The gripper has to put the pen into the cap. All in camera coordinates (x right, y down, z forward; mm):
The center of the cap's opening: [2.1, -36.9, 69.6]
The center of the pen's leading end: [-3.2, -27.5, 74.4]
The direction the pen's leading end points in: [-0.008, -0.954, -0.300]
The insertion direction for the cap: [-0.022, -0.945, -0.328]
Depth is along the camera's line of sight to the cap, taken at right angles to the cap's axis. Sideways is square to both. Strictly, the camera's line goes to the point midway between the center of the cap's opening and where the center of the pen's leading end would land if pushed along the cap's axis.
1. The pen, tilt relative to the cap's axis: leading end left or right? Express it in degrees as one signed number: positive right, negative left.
1

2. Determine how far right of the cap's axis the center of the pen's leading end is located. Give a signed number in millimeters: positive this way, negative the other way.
-5.5

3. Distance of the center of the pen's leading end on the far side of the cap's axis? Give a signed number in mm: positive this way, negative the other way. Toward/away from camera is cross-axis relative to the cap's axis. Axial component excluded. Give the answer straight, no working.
1.5

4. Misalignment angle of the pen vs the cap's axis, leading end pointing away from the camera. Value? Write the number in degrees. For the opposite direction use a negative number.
2
